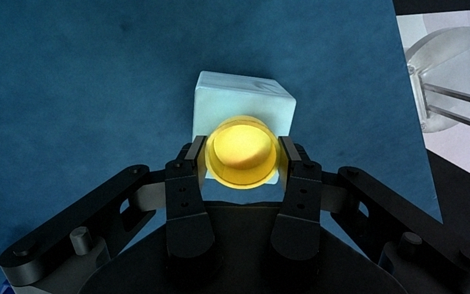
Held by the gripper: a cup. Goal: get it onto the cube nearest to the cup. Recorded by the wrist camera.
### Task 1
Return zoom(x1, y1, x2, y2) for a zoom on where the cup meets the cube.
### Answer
zoom(140, 30, 340, 230)
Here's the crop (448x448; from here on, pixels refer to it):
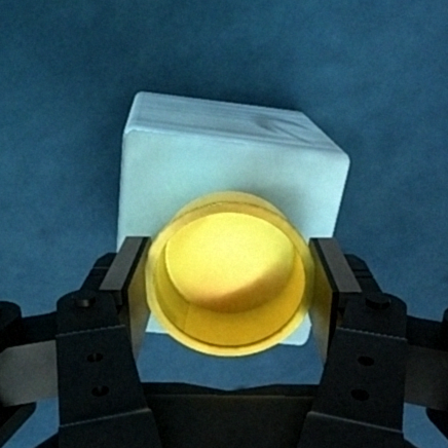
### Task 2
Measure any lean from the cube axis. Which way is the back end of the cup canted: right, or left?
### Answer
It's canted left.
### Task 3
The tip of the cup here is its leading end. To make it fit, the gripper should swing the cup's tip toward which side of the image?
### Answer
Left
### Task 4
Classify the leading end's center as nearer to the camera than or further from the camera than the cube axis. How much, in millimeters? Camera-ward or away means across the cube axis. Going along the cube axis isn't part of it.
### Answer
3.3 mm nearer
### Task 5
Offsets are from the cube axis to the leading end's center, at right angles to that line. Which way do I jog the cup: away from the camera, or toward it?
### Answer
away
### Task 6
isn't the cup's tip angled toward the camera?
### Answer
no
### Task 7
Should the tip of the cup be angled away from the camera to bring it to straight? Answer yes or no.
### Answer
no
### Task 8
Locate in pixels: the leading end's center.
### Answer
(229, 255)
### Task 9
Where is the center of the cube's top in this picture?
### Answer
(225, 249)
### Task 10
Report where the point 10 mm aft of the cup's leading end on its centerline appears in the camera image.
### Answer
(229, 270)
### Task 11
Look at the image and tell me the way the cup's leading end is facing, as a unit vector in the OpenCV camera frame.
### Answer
[0.03, -0.43, 0.90]
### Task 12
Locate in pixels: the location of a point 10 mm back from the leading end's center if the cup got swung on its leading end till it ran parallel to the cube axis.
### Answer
(232, 270)
